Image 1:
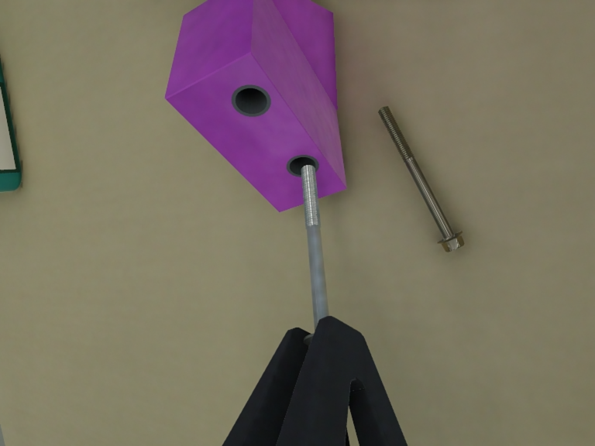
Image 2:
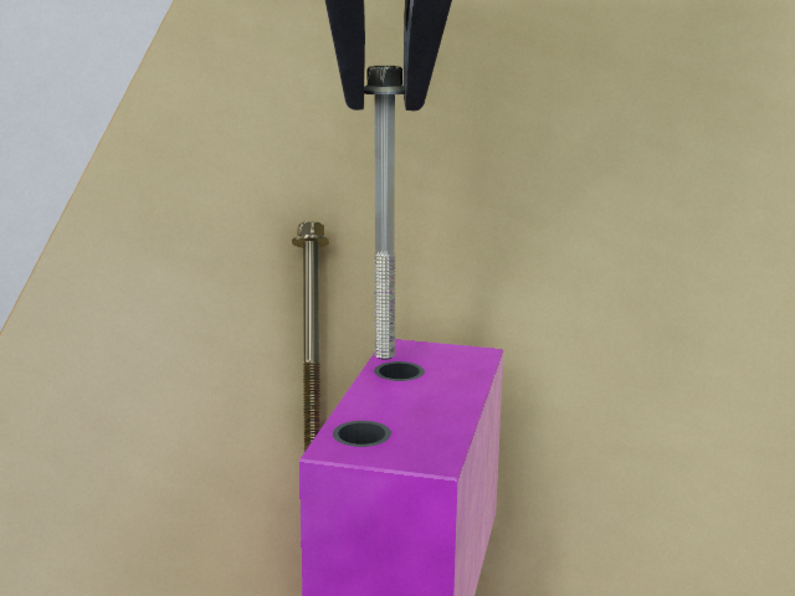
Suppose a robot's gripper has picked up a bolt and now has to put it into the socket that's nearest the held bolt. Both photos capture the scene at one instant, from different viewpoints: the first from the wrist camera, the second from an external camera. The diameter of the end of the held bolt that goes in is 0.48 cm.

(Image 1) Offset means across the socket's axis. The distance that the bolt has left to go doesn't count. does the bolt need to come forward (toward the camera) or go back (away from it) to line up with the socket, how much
back, 3.1 mm

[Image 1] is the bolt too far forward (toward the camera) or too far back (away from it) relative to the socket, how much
too far forward, 3.1 mm

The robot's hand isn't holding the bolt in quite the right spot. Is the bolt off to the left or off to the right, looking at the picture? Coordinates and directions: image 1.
It's off to the right.

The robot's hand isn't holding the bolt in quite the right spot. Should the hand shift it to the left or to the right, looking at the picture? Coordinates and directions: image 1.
It should shift it to the left.

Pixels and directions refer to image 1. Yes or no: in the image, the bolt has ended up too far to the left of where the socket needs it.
No
